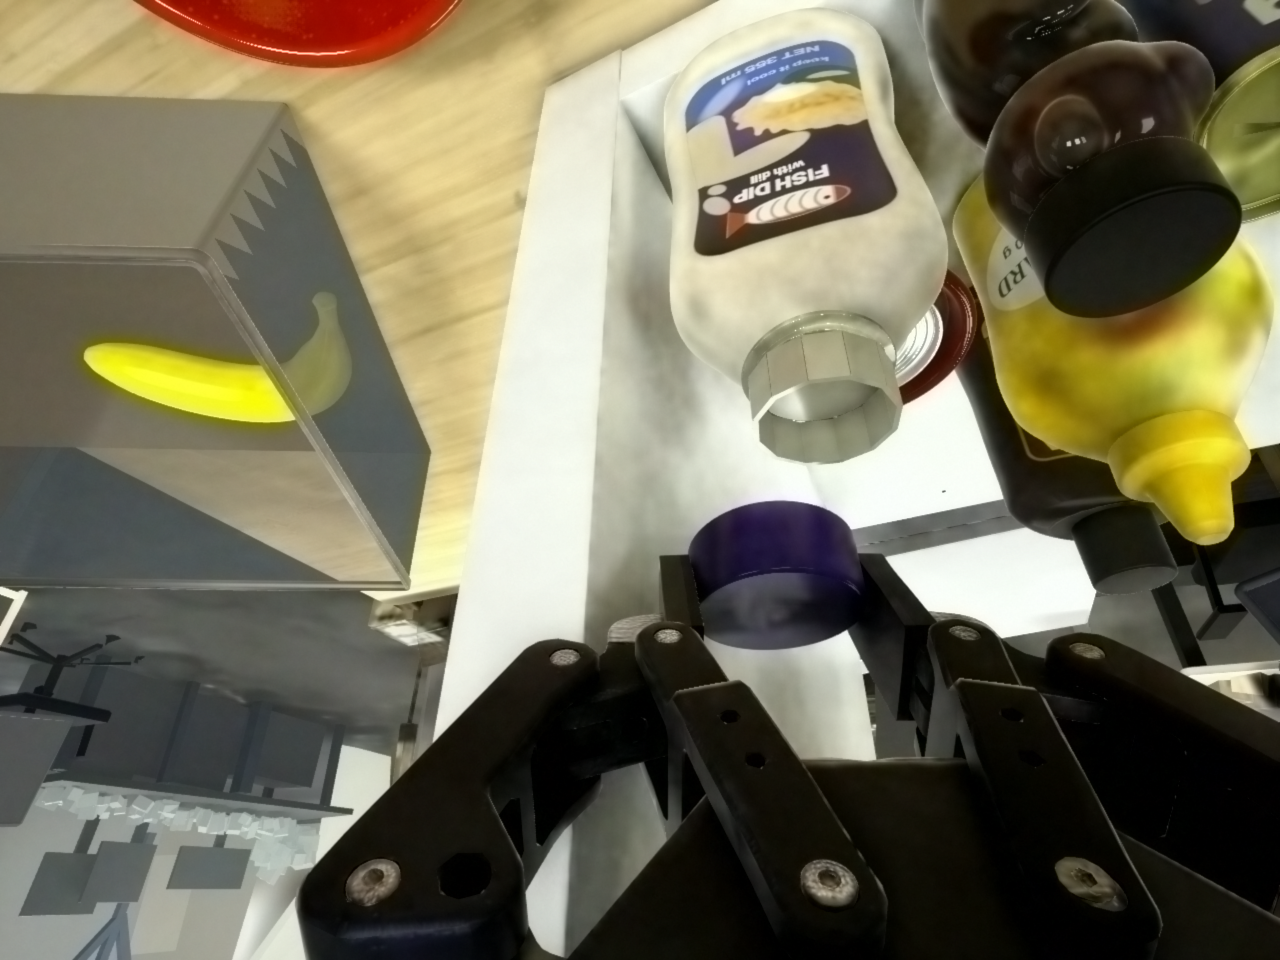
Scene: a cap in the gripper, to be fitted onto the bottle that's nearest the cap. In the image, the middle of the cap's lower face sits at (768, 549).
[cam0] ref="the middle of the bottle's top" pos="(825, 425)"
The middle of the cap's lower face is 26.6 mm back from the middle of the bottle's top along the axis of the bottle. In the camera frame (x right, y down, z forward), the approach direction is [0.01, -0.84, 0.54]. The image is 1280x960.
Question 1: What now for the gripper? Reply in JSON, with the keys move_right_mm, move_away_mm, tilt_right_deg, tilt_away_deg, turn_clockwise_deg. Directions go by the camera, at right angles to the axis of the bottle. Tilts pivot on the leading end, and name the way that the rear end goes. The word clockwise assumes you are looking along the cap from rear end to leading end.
{"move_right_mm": 17.7, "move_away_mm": -11.0, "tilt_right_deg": -2, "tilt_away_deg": 5, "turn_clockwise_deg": 0}
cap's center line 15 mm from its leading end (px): (776, 604)
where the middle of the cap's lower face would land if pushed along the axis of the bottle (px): (758, 459)
